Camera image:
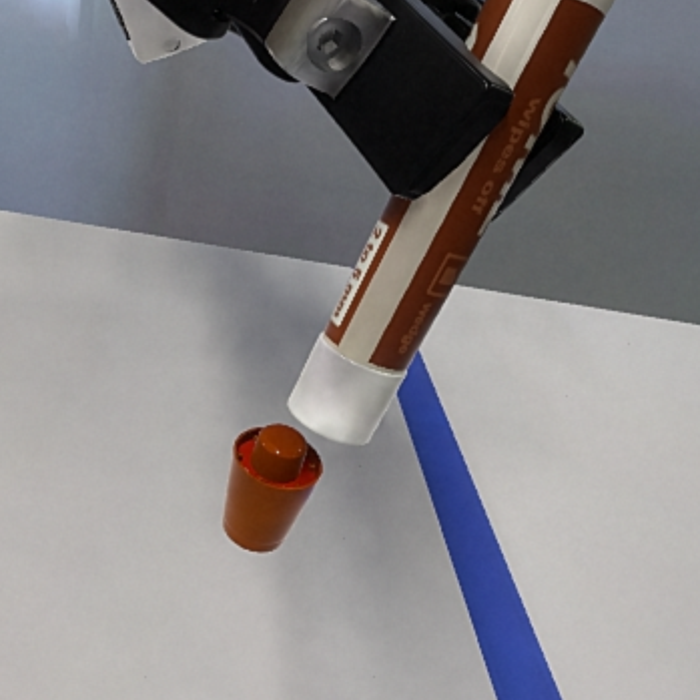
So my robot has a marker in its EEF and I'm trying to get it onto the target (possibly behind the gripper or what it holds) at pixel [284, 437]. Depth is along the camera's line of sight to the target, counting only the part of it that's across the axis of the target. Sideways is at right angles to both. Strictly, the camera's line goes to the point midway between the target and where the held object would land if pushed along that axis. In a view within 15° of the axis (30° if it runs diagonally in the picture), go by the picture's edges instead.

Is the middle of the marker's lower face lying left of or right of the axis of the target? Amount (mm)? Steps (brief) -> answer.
Bottom at (327, 420), target at (284, 437)
Gap along the axis ≈ 2.7 mm
Pushed straight on, it lands at (323, 430)
Its miss has a component of 34.5 px right
Scale that way ≈ 4.99 px/mm
Offset = 34.5 / 4.99 = 6.9 mm
Answer: Right, 6.9 mm
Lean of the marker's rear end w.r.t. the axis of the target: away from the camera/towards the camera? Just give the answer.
Away
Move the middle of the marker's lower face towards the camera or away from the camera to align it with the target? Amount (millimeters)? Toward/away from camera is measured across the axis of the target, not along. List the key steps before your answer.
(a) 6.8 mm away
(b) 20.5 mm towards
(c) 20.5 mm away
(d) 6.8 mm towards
Bottom at (327, 420), target at (284, 437)
Gap along the axis ≈ 2.7 mm
Pushed straight on, it lands at (323, 430)
Its miss has a component of 20.0 px away from the camera
Scale that way ≈ 2.92 px/mm
Offset = 20.0 / 2.92 = 6.8 mm
Answer: d
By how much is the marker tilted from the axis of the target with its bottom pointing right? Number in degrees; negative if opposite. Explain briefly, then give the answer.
Bottom at (327, 420)
50 mm back along its center line: (448, 189)
If it were straight, that would be at (416, 192)
The difference has a component of 32.9 px right
At about 6.17 px/mm, that's 32.9 / 6.17 = 5.3 mm
Its rear end leans asin(5.3 / 50) = 6° that way, so its bottom points left
Answer: -6
